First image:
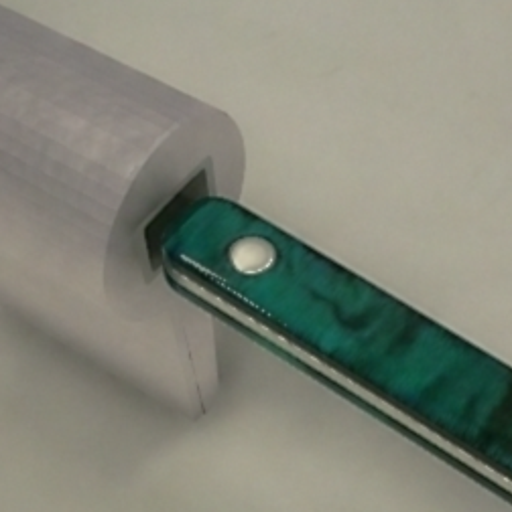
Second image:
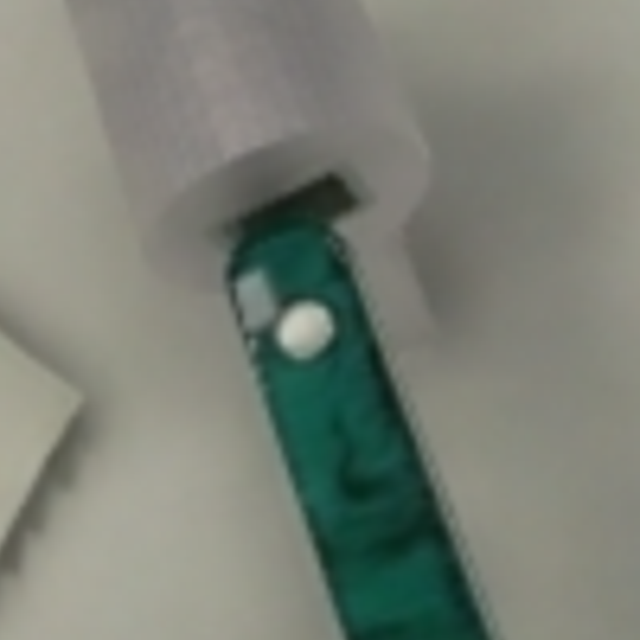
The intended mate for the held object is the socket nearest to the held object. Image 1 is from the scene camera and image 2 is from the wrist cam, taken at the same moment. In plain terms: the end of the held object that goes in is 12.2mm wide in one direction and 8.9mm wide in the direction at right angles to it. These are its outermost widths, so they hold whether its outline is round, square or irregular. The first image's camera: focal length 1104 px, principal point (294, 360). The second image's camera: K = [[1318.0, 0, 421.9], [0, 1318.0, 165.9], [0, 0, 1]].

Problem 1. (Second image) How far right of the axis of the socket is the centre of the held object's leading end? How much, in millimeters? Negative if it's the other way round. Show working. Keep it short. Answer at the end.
Leading end at (278, 231), socket at (292, 216)
Gap along the axis ≈ 1.1 mm
Pushed straight in, it lands at (275, 221)
Its miss has a component of 17.9 px left
Scale that way ≈ 9.97 px/mm
Offset = 17.9 / 9.97 = 1.8 mm
Answer: -1.8

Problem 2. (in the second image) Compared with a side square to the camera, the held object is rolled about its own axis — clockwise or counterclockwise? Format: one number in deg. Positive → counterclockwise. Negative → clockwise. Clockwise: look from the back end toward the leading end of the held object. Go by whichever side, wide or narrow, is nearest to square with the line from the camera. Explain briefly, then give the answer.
Across its leading end, its midline runs from (235, 251) to (322, 211)
Square to the camera, that would run from (233, 248) to (324, 214)
So it's rolled about 11° counterclockwise
Answer: 11

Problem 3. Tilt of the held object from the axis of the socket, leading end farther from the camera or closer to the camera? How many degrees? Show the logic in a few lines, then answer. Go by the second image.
Leading end at (278, 231)
30 mm back along its center line: (382, 515)
If it were straight, that would be at (380, 509)
The difference has a component of 7.8 px farther from the camera
At about 2.9 px/mm, that's 7.8 / 2.9 = 2.7 mm
Its back end leans asin(2.7 / 30) = 5° that way, so its leading end points closer to the camera
Answer: 5 degrees closer

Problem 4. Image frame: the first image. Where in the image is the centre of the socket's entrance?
(178, 220)

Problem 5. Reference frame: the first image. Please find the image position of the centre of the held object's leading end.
(177, 230)

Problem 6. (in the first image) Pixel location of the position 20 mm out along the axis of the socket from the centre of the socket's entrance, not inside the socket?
(305, 287)

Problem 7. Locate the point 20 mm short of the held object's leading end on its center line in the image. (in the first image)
(303, 308)

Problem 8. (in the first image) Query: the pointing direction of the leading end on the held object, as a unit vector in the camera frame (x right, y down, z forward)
[-0.81, -0.52, 0.26]

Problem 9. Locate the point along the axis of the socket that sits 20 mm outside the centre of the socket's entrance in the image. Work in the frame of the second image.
(358, 392)

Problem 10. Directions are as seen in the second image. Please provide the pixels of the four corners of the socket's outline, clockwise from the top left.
(216, 227), (335, 169), (364, 206), (252, 260)

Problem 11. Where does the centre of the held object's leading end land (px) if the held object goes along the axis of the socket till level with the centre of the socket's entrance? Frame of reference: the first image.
(170, 226)

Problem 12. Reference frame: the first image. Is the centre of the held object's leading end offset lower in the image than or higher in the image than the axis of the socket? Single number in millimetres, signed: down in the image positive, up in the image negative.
1.2

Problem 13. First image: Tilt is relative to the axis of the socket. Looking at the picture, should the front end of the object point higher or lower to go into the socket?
lower

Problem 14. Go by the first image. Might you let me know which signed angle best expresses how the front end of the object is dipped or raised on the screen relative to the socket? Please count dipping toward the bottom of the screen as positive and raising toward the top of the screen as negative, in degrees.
-4°
